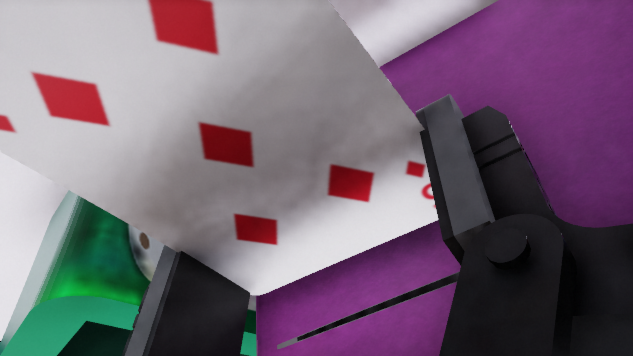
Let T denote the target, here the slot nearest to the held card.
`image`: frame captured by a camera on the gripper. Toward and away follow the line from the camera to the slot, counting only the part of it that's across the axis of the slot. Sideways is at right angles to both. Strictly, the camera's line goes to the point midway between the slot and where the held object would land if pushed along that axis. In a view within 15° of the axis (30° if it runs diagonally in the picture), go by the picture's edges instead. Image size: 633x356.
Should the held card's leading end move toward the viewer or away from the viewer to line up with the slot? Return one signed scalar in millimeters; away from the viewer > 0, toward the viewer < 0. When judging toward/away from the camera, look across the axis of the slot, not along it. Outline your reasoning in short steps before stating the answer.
Leading end at (357, 253), slot at (406, 296)
Gap along the axis ≈ 8.5 mm
Pushed straight in, it lands at (376, 269)
Its miss has a component of 40.5 px away from the viewer
Scale that way ≈ 3.73 px/mm
Offset = 40.5 / 3.73 = 10.9 mm
Answer: -10.9
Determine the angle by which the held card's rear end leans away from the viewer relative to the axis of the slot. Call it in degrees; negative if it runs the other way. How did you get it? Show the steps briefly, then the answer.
If it were straight, the held card would be seen about 41° from end-on
It's seen about 40° from end-on
Its rear end leans 41 - 40 = 1° toward the viewer, so its leading end points away from the viewer
Answer: -1
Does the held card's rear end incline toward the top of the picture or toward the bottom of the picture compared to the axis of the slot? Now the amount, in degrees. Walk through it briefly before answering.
Leading end at (357, 253)
50 mm back along its center line: (197, 122)
If it were straight, that would be at (197, 119)
The difference has a component of 2.5 px toward the bottom of the picture
At about 6.33 px/mm, that's 2.5 / 6.33 = 0.4 mm
Its rear end leans asin(0.4 / 50) = 0° that way
Answer: 0°
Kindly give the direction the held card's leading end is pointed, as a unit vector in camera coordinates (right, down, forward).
[0.55, 0.50, 0.67]
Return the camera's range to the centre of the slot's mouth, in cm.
12.5 cm
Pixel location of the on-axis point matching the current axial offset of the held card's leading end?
(388, 280)
